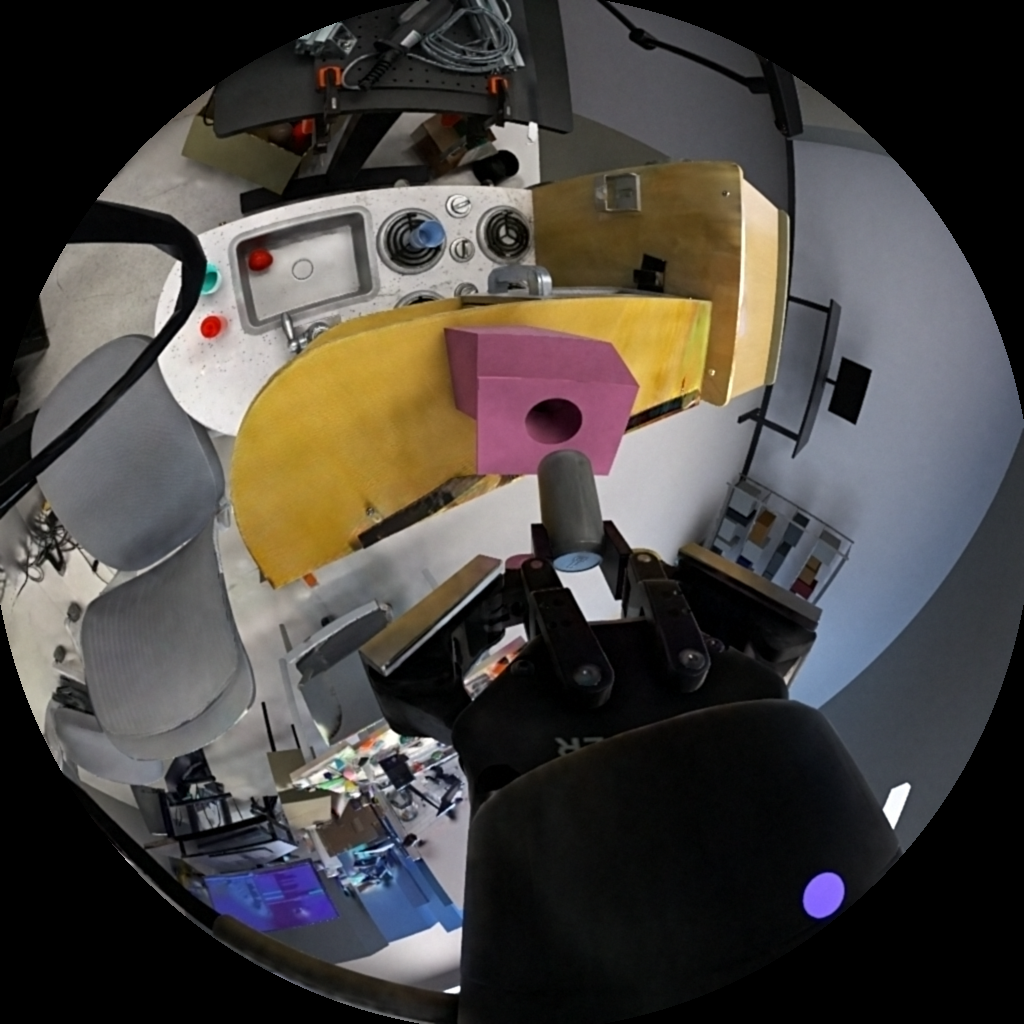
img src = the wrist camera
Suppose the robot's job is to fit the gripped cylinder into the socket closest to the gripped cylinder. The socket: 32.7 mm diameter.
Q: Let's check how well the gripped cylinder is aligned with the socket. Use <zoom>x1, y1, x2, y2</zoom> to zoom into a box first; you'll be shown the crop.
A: <zoom>410, 360, 650, 600</zoom>
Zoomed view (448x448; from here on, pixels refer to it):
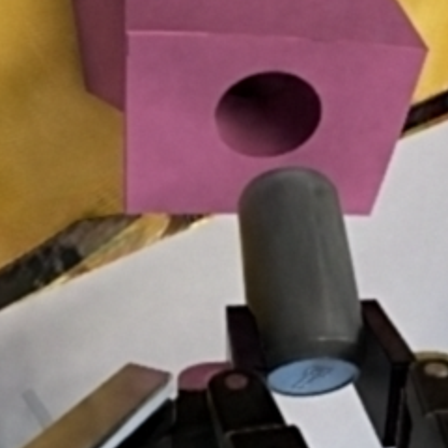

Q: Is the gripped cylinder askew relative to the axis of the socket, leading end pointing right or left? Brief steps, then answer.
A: Leading end at (287, 197)
50 mm back along its center line: (309, 362)
If it were straight, that would be at (321, 349)
The difference has a component of 14.0 px left
At about 4.24 px/mm, that's 14.0 / 4.24 = 3.3 mm
Its rear end leans asin(3.3 / 50) = 4° that way, so its leading end points right
Answer: right

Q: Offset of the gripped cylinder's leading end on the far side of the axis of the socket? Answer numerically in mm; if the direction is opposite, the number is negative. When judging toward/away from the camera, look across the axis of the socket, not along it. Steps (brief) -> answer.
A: Leading end at (287, 197), socket at (268, 116)
Gap along the axis ≈ 27.2 mm
Pushed straight in, it lands at (272, 136)
Its miss has a component of 20.3 px away from the camera
Scale that way ≈ 2.54 px/mm
Offset = 20.3 / 2.54 = 8.0 mm
Answer: 8.0

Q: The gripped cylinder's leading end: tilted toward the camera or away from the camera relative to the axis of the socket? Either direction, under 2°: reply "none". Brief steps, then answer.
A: Leading end at (287, 197)
50 mm back along its center line: (309, 362)
If it were straight, that would be at (321, 349)
The difference has a component of 11.4 px away from the camera
At about 2.17 px/mm, that's 11.4 / 2.17 = 5.3 mm
Its rear end leans asin(5.3 / 50) = 6° that way, so its leading end points toward the camera
Answer: toward

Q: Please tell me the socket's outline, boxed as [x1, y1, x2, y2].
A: [214, 71, 321, 157]

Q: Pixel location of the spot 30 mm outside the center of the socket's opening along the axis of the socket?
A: (285, 184)

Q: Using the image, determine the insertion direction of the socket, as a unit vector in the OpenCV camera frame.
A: [-0.07, -0.78, 0.62]

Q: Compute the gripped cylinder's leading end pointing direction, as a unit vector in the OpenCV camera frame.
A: [-0.03, -0.85, 0.52]
